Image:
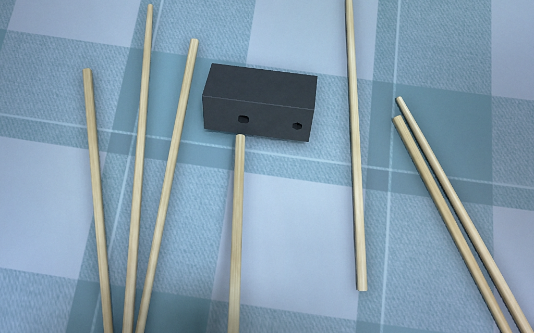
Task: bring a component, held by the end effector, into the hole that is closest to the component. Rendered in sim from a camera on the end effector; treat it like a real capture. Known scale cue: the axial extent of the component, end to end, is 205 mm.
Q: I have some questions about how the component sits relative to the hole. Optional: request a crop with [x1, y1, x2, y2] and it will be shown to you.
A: [180, 80, 280, 180]
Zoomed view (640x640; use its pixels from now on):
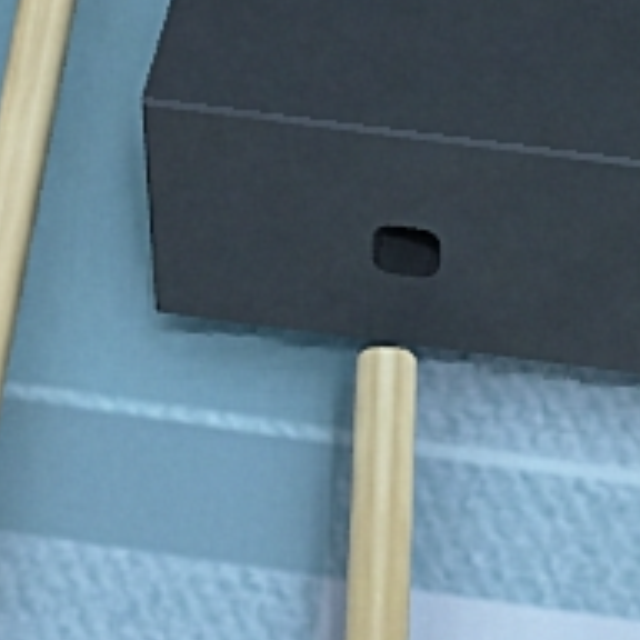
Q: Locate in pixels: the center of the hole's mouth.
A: (406, 251)
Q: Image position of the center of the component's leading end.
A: (386, 364)
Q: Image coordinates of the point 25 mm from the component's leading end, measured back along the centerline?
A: (378, 590)
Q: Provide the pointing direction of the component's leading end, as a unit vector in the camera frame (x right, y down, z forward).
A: [-0.01, -0.77, 0.63]
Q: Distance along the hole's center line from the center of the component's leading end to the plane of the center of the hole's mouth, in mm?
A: 8 mm
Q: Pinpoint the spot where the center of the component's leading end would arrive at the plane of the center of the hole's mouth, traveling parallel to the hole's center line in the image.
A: (400, 301)
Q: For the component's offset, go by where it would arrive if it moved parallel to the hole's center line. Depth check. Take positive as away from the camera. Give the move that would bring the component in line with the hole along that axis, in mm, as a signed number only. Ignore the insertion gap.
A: -6
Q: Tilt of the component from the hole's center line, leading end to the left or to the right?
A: left
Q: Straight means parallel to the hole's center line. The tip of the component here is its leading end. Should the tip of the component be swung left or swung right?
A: It should be swung right.
